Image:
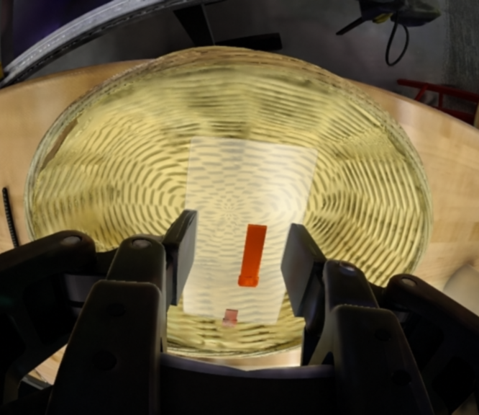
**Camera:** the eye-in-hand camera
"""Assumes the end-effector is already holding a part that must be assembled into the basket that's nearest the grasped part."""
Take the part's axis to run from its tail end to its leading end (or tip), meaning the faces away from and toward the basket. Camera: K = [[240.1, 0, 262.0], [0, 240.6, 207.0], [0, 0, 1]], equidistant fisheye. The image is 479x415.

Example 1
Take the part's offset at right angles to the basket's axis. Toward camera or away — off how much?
11.1 mm toward the camera.

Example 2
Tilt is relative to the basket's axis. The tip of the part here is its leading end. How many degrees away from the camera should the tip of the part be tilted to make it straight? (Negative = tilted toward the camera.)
-5°

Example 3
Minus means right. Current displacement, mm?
-6.0 mm
